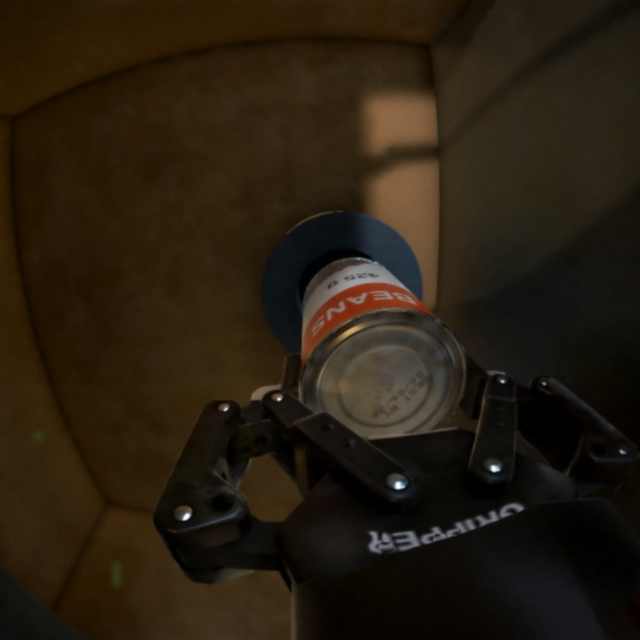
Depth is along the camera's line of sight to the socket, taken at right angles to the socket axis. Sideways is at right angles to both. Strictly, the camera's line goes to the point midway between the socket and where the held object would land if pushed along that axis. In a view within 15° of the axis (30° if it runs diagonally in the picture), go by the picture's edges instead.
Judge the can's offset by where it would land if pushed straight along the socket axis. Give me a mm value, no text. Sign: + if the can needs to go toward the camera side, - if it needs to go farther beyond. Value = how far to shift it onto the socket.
4.1
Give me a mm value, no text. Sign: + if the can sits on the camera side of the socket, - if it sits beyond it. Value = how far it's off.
-4.1
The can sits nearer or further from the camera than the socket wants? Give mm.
Further, 4.1 mm.
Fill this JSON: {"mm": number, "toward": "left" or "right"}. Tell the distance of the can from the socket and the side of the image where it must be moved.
{"mm": 3.5, "toward": "left"}
